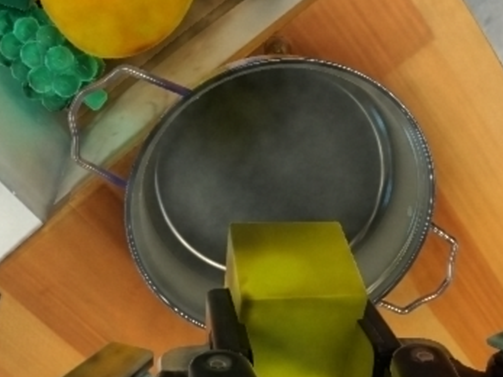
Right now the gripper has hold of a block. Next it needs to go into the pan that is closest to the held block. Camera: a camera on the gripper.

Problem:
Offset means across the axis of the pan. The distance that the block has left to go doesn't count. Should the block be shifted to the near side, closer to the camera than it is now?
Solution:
No

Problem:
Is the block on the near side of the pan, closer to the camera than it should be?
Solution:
Yes

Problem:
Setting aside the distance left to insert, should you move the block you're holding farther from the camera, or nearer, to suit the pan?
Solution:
Farther

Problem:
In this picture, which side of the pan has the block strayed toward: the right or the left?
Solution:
It has strayed toward the left.

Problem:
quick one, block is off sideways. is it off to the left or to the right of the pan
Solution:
to the left

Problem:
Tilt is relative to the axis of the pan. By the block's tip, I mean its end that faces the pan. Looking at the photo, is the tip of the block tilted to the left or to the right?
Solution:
To the right.

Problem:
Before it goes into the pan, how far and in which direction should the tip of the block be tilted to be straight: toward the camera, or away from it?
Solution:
7° away from the camera

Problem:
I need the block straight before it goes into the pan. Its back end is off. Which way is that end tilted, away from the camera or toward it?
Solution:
Away from the camera.
